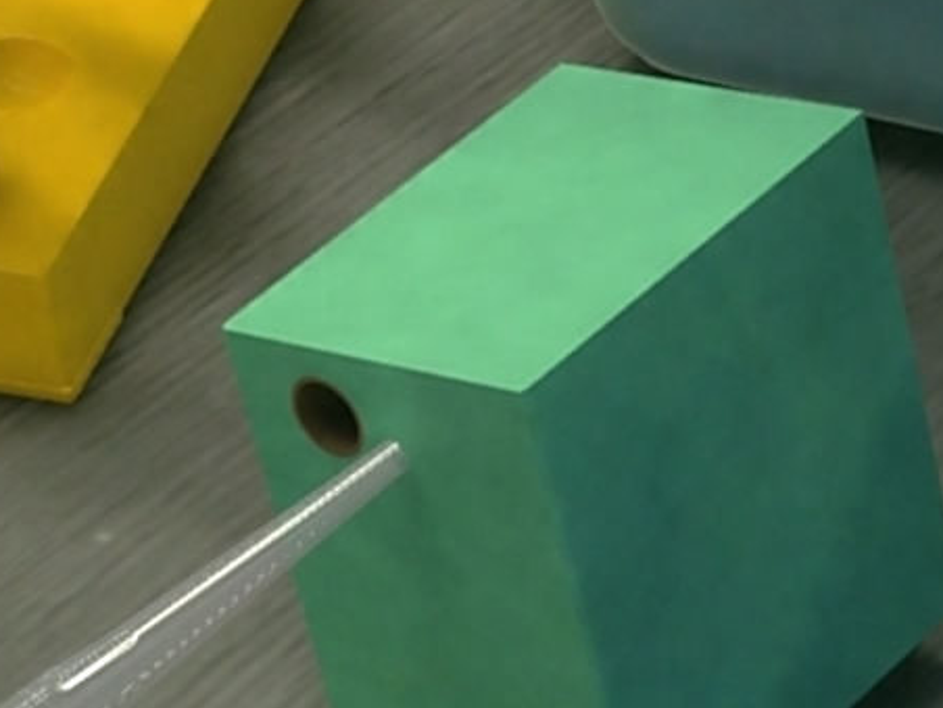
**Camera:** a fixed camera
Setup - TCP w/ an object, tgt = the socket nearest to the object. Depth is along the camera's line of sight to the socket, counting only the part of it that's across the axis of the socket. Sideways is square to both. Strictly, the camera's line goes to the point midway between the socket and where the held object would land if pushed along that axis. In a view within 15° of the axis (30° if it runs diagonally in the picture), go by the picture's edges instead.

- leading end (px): (396, 454)
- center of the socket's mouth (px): (327, 417)
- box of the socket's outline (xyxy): [295, 382, 359, 452]
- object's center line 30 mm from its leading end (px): (159, 637)
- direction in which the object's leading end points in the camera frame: [0.70, -0.54, 0.47]
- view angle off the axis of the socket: 54.2 degrees
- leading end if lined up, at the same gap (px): (321, 422)
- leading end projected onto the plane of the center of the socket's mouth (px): (402, 449)

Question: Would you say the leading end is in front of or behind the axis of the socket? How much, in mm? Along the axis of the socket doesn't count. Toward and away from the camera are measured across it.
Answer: in front, 6 mm

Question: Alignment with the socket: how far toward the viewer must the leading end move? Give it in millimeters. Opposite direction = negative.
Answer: -6

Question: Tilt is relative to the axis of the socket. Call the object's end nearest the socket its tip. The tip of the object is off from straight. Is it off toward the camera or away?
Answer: toward

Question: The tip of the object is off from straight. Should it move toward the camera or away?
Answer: away

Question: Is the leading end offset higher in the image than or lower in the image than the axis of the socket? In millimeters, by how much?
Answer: lower, 7 mm

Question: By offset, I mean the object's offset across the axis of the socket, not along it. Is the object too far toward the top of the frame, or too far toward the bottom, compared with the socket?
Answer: Too far toward the bottom
